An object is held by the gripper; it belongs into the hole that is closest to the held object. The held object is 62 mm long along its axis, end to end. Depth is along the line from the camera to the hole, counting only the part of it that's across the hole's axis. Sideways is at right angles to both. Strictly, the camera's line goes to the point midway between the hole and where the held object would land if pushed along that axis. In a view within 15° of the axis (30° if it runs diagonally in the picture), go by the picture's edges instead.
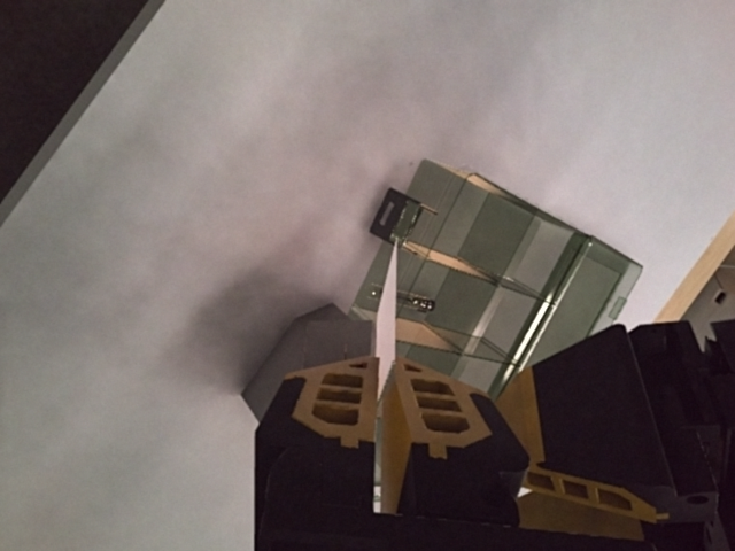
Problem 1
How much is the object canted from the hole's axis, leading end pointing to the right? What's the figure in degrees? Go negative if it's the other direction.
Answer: -10
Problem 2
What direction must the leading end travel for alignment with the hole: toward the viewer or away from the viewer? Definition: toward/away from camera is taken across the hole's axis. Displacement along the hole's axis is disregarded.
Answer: Away
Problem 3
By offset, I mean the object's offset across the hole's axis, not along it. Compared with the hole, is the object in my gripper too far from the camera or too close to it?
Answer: It's too close to the camera.
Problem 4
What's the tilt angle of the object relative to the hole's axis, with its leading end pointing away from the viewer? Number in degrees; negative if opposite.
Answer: +7
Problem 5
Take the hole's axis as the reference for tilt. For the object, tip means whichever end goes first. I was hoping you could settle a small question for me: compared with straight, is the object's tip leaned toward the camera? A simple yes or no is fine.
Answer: No
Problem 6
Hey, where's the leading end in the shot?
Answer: (376, 364)
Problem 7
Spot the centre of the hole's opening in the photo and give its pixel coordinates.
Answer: (345, 386)
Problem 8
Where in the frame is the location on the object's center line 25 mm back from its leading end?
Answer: (383, 340)
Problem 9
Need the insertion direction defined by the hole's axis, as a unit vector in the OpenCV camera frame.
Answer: [0.13, 0.50, 0.86]
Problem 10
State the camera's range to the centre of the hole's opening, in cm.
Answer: 25.1 cm
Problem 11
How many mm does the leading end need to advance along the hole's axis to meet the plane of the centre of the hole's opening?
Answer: 30.4 mm
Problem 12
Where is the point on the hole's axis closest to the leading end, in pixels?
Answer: (332, 360)
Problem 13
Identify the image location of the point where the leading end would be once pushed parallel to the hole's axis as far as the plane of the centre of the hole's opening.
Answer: (384, 390)
